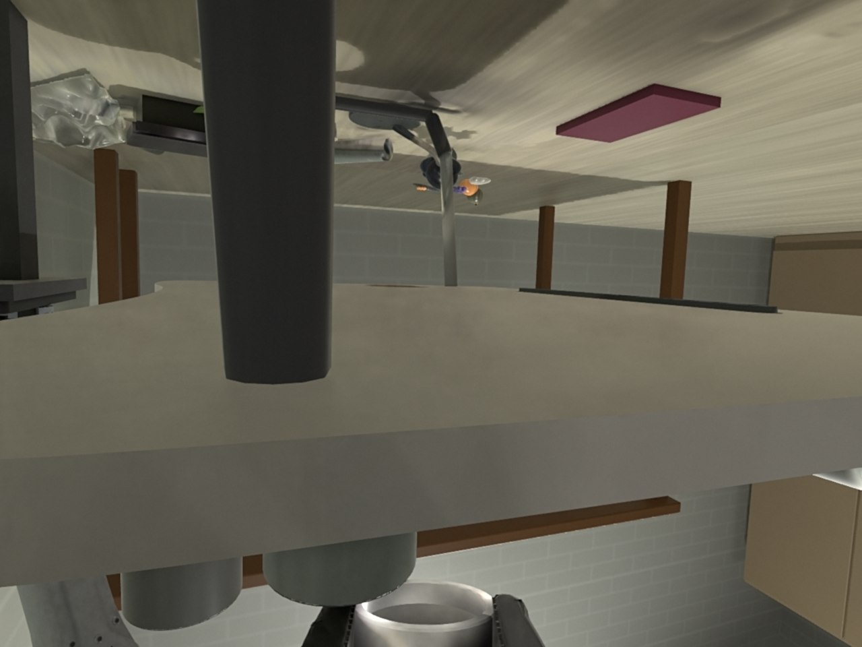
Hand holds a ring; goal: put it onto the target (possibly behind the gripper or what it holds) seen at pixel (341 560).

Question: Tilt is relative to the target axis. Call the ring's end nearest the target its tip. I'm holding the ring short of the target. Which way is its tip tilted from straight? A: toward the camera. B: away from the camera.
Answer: B

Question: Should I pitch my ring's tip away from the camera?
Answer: No.

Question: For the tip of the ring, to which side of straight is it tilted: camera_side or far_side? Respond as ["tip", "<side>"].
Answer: ["tip", "far_side"]

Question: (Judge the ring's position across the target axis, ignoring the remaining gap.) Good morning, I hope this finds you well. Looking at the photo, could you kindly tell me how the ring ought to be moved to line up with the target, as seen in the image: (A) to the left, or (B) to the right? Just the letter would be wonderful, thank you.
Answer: A
